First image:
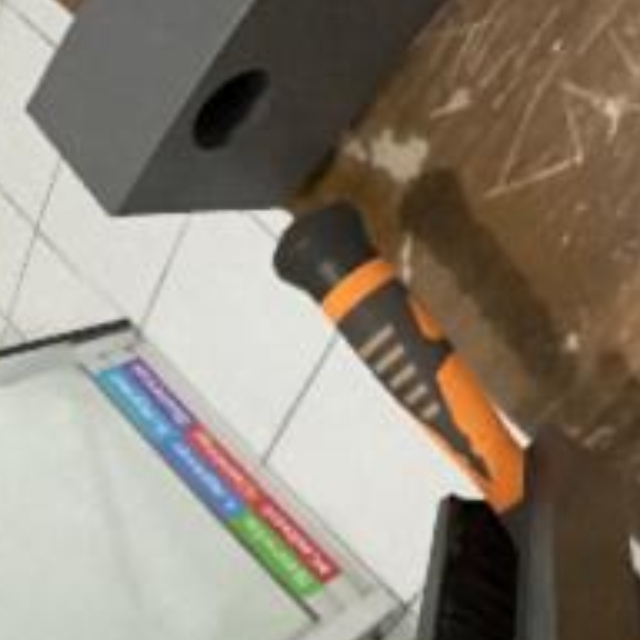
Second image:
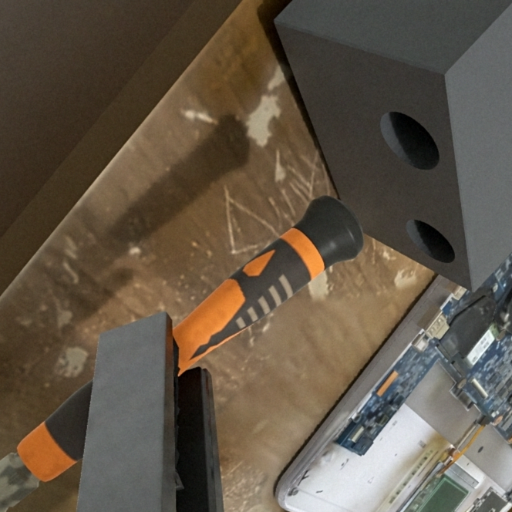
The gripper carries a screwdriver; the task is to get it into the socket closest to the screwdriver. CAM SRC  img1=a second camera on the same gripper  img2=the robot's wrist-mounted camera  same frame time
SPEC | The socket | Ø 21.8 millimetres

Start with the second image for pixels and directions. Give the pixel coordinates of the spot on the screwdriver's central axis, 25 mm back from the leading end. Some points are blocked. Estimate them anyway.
(283, 268)
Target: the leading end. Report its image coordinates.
(351, 215)
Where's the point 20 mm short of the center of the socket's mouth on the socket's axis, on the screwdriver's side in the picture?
(363, 190)
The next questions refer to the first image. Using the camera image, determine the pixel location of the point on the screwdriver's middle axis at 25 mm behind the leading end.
(380, 318)
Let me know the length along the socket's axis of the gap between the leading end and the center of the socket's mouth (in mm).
30
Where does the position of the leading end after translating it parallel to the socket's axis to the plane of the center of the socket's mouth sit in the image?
(209, 121)
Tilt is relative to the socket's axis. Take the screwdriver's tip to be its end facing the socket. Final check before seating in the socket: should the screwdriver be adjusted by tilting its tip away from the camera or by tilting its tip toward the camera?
It should be adjusted by tilting its tip 8.0° away from the camera.
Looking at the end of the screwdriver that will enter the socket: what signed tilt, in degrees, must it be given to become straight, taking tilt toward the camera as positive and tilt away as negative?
-8.0°
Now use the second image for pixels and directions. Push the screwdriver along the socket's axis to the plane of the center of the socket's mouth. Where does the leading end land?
(422, 139)
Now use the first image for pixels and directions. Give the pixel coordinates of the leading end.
(299, 218)
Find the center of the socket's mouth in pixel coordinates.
(234, 110)
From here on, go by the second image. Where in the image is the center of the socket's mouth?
(409, 141)
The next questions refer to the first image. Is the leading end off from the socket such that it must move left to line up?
No
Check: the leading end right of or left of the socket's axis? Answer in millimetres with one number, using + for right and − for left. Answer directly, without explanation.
-5
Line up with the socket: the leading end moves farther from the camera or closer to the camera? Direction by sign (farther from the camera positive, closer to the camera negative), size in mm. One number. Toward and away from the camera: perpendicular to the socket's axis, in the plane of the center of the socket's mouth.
4
